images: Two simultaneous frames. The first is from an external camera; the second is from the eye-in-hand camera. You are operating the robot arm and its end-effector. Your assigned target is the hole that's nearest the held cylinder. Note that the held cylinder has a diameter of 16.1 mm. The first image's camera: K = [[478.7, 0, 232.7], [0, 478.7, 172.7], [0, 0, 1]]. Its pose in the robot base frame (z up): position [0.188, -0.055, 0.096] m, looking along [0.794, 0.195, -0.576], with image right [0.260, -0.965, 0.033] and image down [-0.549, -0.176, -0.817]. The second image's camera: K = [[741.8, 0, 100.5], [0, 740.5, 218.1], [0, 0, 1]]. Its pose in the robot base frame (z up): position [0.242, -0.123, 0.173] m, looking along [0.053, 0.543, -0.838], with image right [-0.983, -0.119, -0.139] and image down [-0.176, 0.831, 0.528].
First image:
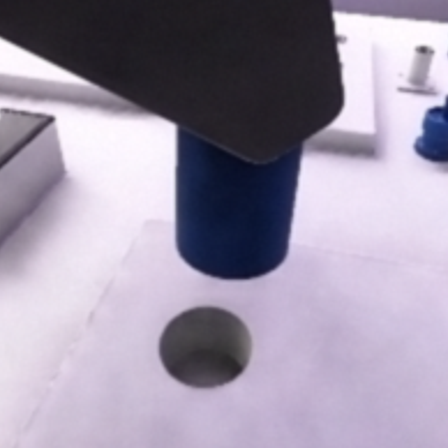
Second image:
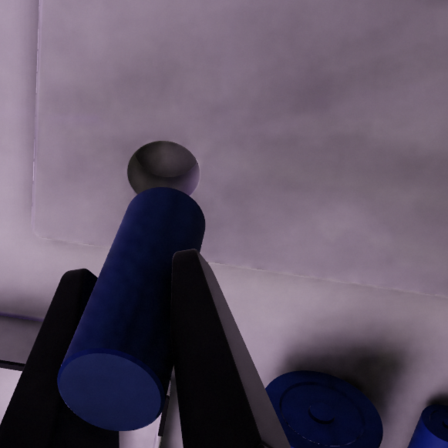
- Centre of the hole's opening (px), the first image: (206, 343)
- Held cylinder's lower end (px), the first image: (232, 244)
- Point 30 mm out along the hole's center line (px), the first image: (206, 217)
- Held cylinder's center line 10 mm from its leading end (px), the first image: (236, 184)
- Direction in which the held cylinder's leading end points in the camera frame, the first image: [-0.06, 0.87, 0.49]
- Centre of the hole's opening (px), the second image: (163, 173)
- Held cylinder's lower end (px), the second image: (165, 221)
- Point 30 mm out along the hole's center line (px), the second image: (153, 244)
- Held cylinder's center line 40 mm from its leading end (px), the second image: (122, 352)
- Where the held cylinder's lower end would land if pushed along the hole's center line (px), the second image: (173, 158)
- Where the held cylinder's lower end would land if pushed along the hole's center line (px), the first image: (227, 357)

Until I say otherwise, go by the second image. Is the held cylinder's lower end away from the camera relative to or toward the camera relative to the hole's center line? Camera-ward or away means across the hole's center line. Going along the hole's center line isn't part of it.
Toward

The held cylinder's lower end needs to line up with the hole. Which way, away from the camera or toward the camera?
Away

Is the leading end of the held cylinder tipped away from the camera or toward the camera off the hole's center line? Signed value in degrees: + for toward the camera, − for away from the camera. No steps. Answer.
0

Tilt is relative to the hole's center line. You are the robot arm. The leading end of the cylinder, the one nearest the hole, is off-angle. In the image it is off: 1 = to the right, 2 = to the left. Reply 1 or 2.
1

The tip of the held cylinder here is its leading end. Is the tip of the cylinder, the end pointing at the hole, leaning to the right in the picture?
Yes
